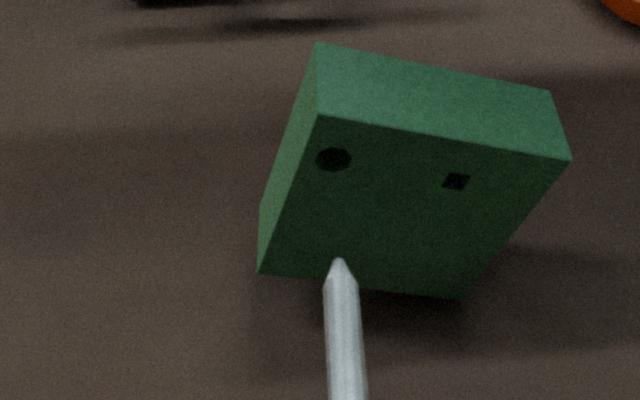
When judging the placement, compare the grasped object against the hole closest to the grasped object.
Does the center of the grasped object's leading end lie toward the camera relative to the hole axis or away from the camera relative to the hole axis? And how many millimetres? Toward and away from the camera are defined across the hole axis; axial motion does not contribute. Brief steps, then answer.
Leading end at (338, 260), hole at (333, 160)
Gap along the axis ≈ 32.2 mm
Pushed straight in, it lands at (333, 152)
Its miss has a component of 7.6 px toward the camera
Scale that way ≈ 2.75 px/mm
Offset = 7.6 / 2.75 = 2.8 mm
Answer: toward, 2.8 mm

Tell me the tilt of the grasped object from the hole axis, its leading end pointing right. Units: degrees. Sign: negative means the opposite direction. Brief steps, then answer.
Leading end at (338, 260)
30 mm back along its center line: (347, 383)
If it were straight, that would be at (344, 389)
The difference has a component of 2.8 px right
At about 5.26 px/mm, that's 2.8 / 5.26 = 0.5 mm
Its back end leans asin(0.5 / 30) = 1° that way, so its leading end points left
Answer: -1

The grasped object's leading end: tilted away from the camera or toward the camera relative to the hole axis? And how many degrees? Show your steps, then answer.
If it were straight, the grasped object would be seen about 55° from end-on
It's seen about 51° from end-on
Its back end leans 55 - 51 = 4° toward the camera, so its leading end points away from the camera
Answer: away, 4°

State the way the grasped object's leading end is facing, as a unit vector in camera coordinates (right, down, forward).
[-0.04, -0.72, 0.69]
